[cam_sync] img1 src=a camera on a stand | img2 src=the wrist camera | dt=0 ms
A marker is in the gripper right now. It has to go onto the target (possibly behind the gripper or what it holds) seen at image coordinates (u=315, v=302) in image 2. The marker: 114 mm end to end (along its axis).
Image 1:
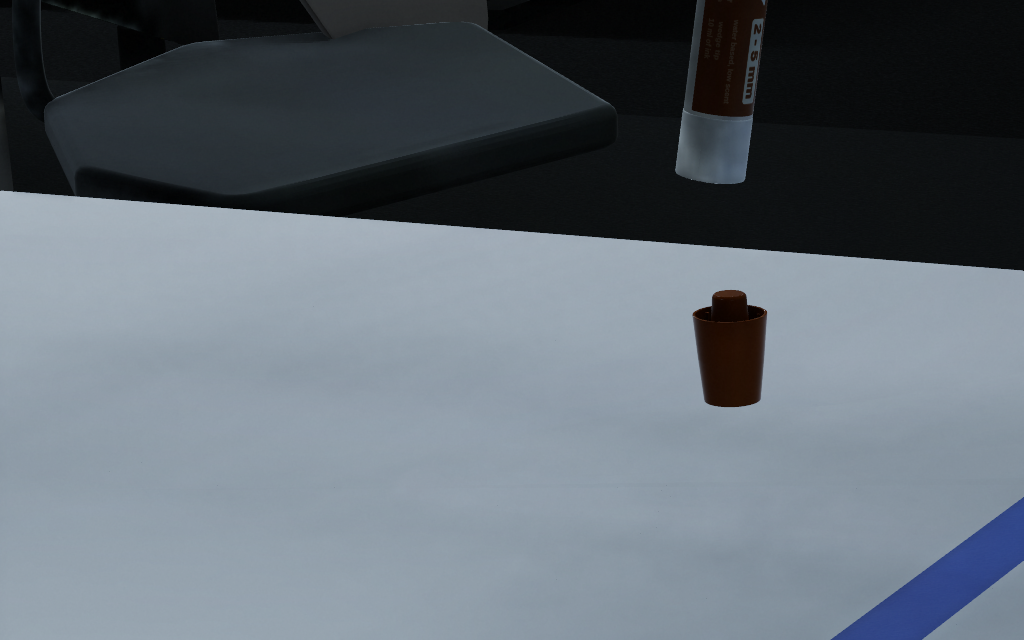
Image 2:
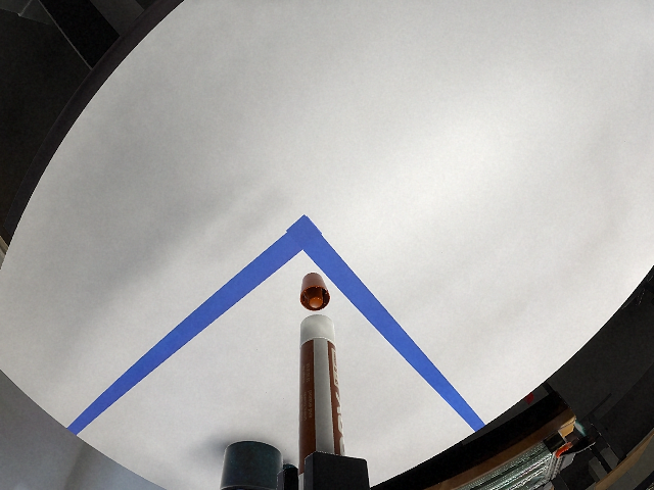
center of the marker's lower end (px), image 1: (710, 176)
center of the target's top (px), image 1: (729, 293)
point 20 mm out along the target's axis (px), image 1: (726, 216)
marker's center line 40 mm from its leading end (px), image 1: (729, 20)
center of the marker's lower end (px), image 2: (317, 326)
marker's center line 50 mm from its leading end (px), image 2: (319, 408)
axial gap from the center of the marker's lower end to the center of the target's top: 3.14 cm
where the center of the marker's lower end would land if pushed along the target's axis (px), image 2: (313, 296)
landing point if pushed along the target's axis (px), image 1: (713, 297)
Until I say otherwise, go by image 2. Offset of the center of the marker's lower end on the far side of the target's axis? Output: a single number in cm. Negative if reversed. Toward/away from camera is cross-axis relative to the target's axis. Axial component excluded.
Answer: -0.51
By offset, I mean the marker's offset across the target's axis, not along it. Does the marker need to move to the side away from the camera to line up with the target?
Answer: Yes
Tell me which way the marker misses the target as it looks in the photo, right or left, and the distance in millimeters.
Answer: Left, 1.0 millimeters
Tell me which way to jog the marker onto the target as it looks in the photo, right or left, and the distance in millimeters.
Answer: Right, 1.0 millimeters
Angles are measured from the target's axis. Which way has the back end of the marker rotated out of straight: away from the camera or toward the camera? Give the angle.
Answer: Away from the camera, 7.9°
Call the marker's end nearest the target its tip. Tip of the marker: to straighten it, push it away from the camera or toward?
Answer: Away
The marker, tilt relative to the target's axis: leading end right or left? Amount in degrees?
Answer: right, 4.1 degrees
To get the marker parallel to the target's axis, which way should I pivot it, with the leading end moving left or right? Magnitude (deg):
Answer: left, 4.1 degrees
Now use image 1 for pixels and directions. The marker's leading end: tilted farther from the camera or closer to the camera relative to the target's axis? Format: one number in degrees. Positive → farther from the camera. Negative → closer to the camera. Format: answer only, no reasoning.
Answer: -0.5
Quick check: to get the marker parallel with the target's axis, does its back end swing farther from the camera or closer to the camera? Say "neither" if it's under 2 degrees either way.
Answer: neither
